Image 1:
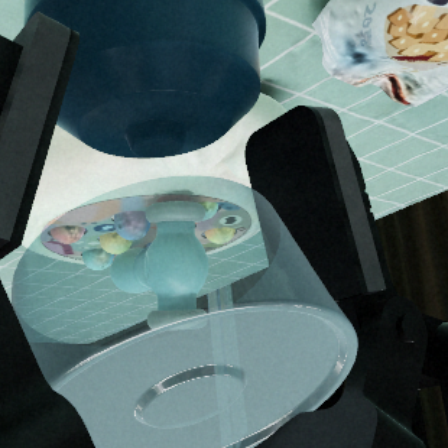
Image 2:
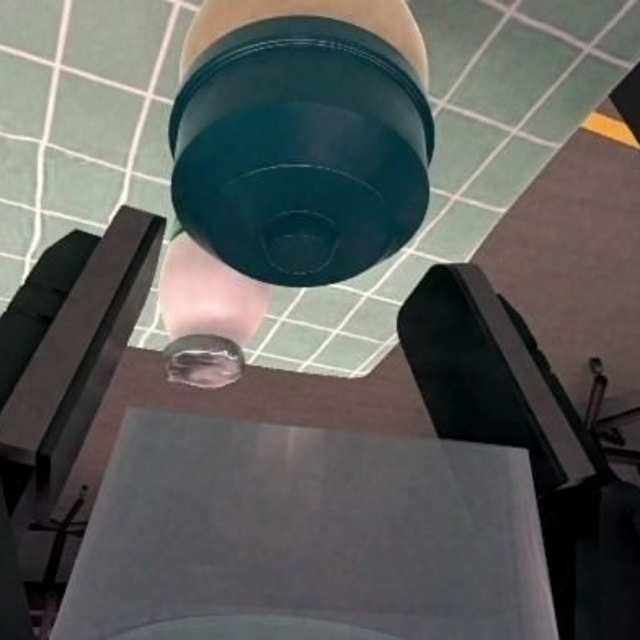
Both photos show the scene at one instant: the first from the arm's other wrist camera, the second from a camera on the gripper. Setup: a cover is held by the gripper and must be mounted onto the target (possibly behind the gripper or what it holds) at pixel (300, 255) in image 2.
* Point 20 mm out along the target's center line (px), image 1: [165, 248]
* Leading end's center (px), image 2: [323, 428]
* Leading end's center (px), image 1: [152, 270]
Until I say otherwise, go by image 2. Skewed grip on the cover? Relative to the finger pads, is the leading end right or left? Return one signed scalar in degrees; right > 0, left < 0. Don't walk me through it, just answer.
2
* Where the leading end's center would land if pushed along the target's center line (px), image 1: [143, 142]
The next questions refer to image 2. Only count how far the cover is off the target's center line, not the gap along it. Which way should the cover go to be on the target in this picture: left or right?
left
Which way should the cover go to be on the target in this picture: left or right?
left
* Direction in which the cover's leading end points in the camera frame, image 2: [0.09, -0.90, 0.42]
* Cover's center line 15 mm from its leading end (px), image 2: [312, 573]
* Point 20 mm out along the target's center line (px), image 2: [297, 382]
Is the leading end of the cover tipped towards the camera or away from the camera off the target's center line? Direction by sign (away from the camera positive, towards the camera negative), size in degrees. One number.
-21
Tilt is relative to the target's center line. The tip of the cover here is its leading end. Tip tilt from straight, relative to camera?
21° toward the camera.
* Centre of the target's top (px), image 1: [157, 148]
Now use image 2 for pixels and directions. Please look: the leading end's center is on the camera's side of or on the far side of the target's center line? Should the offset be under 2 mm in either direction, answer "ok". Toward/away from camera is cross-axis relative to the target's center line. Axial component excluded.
Far side
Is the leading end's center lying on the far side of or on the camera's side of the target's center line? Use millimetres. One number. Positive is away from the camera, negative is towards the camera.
3
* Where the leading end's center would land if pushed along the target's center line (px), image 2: [321, 265]
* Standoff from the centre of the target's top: 25 mm
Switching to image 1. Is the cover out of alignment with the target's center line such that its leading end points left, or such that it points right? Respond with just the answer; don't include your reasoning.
Left
